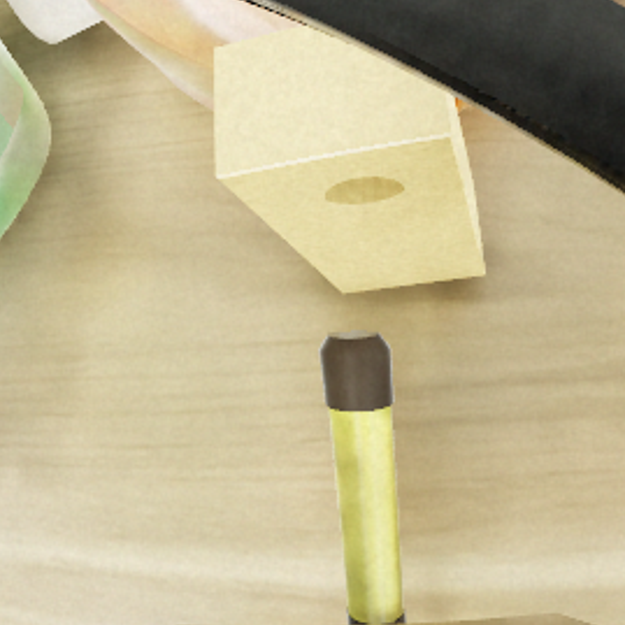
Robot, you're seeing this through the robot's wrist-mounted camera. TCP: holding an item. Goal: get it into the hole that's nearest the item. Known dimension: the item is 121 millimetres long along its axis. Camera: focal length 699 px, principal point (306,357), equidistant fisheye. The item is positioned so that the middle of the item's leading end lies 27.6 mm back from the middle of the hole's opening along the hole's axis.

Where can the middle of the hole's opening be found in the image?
(363,191)
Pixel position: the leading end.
(352,334)
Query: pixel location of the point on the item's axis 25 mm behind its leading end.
(357,460)
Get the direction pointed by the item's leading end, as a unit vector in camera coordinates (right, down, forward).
[-0.05, -0.98, -0.21]
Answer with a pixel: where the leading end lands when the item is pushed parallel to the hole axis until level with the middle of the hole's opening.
(342,198)
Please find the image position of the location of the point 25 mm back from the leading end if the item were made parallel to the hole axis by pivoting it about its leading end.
(361,468)
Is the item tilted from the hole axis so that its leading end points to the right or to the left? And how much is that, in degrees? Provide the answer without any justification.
2.1° right
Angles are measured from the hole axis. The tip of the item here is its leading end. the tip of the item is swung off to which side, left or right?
right
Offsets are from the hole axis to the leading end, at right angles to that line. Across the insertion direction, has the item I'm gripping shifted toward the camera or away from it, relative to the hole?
It has shifted away from the camera.
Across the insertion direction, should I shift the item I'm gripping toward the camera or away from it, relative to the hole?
I should shift it toward the camera.
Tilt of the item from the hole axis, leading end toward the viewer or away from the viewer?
toward
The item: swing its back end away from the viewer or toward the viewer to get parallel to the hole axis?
toward
